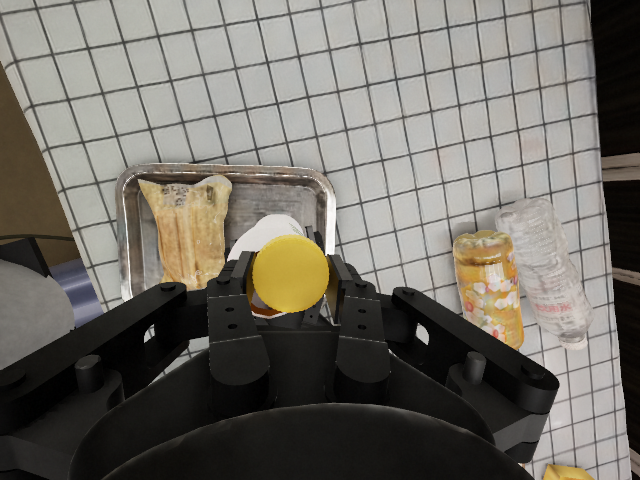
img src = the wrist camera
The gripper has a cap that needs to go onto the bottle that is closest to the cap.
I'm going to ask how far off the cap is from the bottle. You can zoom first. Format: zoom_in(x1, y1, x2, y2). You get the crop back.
zoom_in(190, 160, 370, 340)
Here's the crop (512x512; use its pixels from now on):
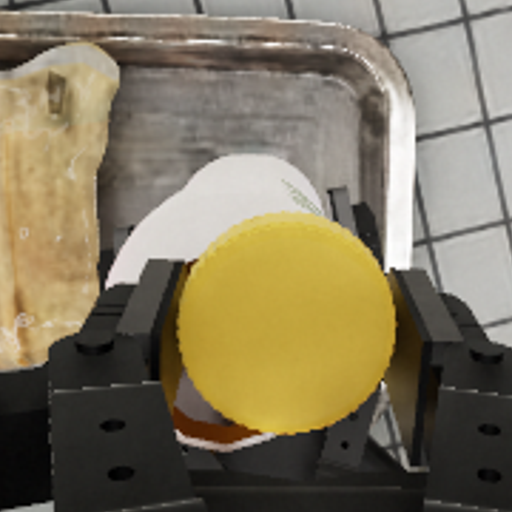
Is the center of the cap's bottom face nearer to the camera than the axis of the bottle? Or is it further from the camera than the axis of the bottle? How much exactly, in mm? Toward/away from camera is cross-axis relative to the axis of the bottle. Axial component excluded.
13.1 mm nearer
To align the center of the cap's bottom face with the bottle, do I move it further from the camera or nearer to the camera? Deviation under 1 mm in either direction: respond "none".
further
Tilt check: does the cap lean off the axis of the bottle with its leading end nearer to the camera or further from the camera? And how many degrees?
0 deg
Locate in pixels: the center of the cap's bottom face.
[287, 313]
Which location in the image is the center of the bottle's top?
[223, 369]
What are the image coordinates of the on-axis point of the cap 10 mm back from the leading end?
[288, 326]
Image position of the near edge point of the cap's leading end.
[295, 210]
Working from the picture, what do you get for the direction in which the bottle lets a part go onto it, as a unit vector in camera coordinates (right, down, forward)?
[-0.11, -0.14, 0.98]
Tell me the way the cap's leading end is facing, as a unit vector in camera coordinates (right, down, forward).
[-0.12, -0.14, 0.98]
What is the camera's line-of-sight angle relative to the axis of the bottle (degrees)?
18
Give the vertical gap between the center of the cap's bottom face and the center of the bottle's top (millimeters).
4.6
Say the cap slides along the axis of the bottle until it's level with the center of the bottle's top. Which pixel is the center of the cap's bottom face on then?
[286, 307]
